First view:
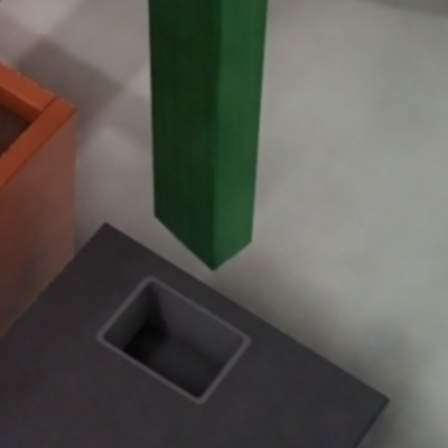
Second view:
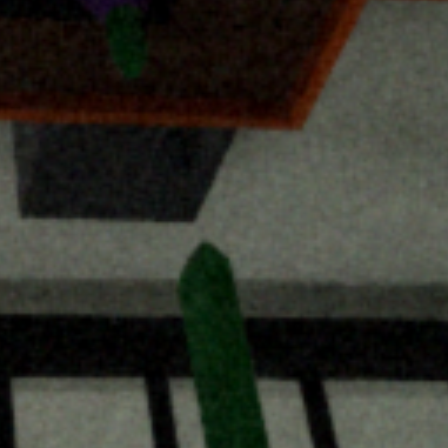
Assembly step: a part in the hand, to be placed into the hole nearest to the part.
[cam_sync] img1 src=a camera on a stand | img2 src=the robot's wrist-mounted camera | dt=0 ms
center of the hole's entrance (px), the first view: [174, 338]
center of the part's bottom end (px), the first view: [202, 252]
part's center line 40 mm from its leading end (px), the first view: [207, 13]
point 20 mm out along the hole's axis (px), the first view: [185, 255]
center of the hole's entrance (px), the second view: [184, 146]
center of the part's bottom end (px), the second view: [199, 250]
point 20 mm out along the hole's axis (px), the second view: [199, 231]
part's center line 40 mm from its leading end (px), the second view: [236, 443]
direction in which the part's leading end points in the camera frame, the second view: [-0.02, -0.75, 0.66]
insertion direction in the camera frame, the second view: [-0.03, -0.80, 0.60]
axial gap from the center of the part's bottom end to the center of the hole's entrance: 22.8 mm
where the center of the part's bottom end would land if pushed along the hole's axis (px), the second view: [181, 152]
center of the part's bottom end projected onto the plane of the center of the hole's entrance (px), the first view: [187, 347]
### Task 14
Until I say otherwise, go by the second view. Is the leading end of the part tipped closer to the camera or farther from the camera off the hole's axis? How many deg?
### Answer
farther, 4°
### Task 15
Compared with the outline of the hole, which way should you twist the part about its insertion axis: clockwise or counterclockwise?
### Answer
Twist it counterclockwise.
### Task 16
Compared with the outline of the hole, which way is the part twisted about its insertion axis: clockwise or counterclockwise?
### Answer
It's twisted clockwise.
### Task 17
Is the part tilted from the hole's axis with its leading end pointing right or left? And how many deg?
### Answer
left, 1°
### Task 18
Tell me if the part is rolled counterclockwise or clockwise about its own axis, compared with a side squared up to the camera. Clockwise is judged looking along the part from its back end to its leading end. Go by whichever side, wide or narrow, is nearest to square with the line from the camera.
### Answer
clockwise
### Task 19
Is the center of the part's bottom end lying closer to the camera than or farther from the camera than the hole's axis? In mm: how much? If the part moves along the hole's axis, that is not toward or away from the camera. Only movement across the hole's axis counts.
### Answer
farther, 1.9 mm
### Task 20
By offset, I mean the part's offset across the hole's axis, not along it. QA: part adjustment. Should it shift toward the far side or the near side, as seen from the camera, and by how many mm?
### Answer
Near side, 1.9 mm
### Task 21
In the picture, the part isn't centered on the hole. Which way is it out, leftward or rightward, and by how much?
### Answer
Leftward, 0.8 mm
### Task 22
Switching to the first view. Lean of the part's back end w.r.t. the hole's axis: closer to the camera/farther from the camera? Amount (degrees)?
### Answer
farther, 1°
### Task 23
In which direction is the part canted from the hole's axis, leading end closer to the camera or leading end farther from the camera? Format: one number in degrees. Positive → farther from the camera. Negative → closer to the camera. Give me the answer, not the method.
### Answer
-1
